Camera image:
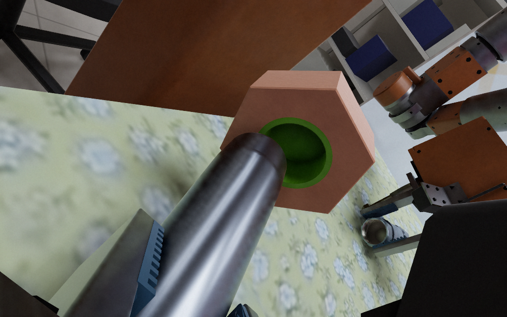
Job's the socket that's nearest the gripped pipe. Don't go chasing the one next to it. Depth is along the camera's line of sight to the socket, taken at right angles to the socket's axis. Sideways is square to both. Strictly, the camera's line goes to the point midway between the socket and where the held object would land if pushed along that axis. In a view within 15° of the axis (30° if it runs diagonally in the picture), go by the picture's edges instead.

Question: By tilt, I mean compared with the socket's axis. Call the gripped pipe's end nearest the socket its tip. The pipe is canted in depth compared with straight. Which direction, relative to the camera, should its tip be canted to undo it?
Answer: Away from the camera

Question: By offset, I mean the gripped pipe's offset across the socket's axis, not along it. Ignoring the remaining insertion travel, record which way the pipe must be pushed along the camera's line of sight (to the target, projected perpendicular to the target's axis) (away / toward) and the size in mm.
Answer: Away, 1.7 mm

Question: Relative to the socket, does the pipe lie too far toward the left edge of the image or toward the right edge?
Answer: It lies too far toward the left edge.
